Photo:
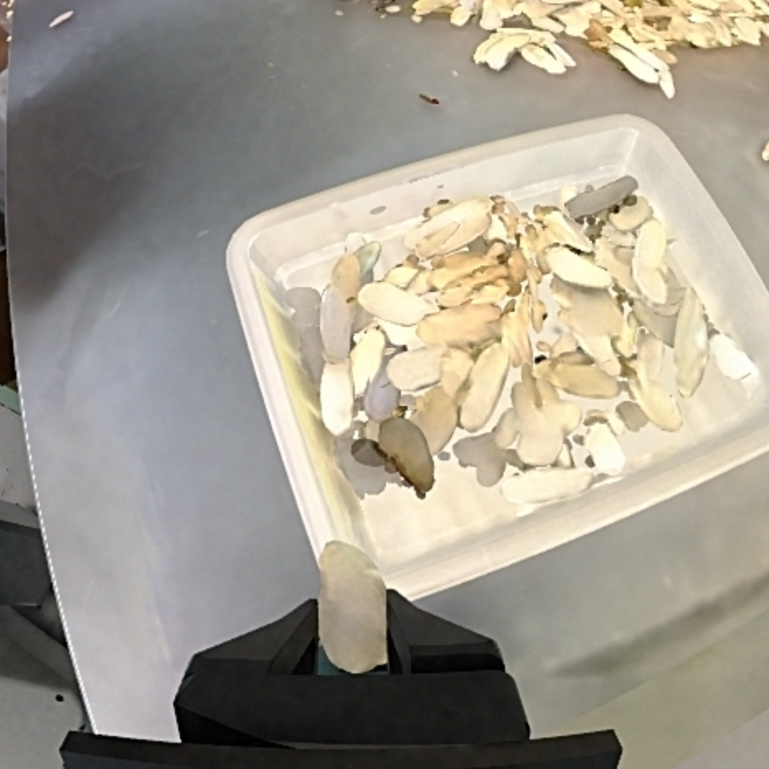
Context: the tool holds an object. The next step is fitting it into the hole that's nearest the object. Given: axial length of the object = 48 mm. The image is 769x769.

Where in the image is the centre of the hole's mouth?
[376, 668]
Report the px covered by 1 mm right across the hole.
2.9
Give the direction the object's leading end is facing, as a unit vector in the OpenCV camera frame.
[0.14, 0.99, 0.08]
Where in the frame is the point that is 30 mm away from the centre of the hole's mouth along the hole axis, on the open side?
[363, 594]
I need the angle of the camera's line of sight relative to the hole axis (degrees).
55°
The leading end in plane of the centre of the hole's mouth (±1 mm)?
yes
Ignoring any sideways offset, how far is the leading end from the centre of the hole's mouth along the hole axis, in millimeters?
0.9 mm
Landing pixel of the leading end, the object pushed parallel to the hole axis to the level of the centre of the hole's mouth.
[362, 674]
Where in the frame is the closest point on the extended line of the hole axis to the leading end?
[376, 666]
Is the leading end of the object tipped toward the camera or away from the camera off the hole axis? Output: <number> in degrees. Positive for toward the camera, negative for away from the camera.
9
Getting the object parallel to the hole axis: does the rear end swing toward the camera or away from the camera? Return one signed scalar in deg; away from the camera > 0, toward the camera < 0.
-9
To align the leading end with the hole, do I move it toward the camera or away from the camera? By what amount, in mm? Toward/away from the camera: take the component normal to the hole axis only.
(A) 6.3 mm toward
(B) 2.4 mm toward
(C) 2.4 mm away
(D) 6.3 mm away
C
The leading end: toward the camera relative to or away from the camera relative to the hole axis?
toward
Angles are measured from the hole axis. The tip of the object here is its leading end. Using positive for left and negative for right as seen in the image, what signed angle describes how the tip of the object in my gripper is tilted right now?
2°
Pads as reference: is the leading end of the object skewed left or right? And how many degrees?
right, 7°
